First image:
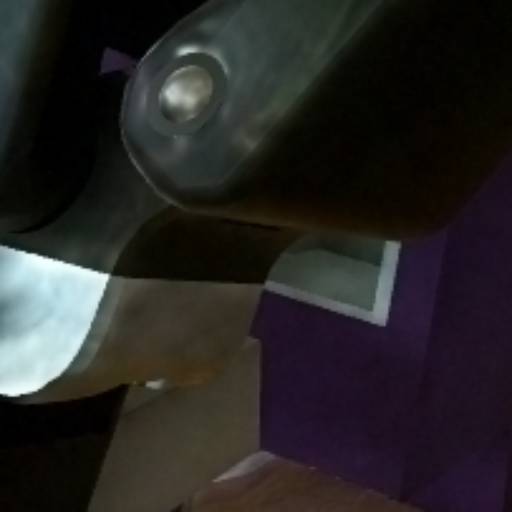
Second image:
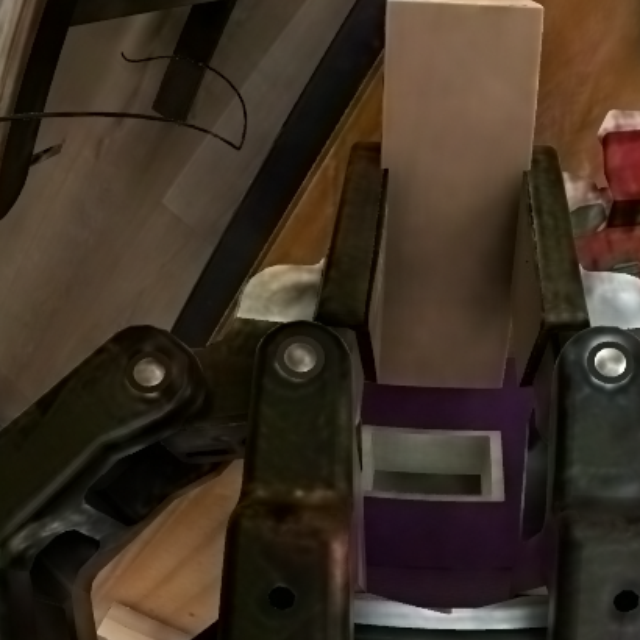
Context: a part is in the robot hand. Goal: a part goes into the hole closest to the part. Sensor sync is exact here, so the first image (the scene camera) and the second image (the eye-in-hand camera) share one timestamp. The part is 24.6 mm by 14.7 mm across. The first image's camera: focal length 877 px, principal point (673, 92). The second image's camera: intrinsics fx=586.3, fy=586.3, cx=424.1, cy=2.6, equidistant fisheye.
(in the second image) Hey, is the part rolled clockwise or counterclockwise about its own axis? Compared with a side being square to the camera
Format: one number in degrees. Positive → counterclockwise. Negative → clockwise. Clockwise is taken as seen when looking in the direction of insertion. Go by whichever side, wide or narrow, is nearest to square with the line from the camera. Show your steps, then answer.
Across its leading end, its midline runs from (379, 361) to (498, 365)
Square to the camera, that would run from (379, 359) to (499, 367)
So it's rolled about 3° counterclockwise
Final answer: 3
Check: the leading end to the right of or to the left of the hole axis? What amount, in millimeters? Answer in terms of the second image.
Right, 0.1 mm
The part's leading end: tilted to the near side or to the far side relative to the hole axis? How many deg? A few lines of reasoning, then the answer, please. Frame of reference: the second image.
Leading end at (439, 364)
50 mm back along its center line: (455, 142)
If it were straight, that would be at (454, 166)
The difference has a component of 28.4 px to the far side
At about 3.07 px/mm, that's 28.4 / 3.07 = 9.3 mm
Its tail end leans asin(9.3 / 50) = 11° that way, so its leading end points to the near side
Final answer: Near side, 11 degrees
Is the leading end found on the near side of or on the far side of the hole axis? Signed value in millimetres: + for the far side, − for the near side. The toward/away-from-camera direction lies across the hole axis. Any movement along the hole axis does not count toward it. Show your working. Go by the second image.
The second image: leading end at (439, 364), hole at (429, 463)
The first image: leading end at (182, 368), hole at (307, 236)
Let g be the gap along the axis, d the offset away from the second image's camera, and s the offset to the right in the second image
s ≈ 0.1 mm
In the second image it looks 21.5 mm out along the axis: 0.48 g + 0.88 d = 21.5
In the first image it looks 13.2 mm across the axis (down is positive): 0.91 d - 0.42 s = 13.2
Solving: g = 18.1 mm, d = 14.6 mm
Final answer: 14.6
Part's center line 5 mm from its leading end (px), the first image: (146, 386)
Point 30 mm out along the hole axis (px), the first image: (119, 271)
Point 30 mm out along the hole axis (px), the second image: (436, 385)
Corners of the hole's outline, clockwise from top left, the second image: (372, 430), (490, 436), (492, 495), (364, 489)
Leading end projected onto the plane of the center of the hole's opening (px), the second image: (435, 411)
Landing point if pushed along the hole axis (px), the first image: (286, 333)
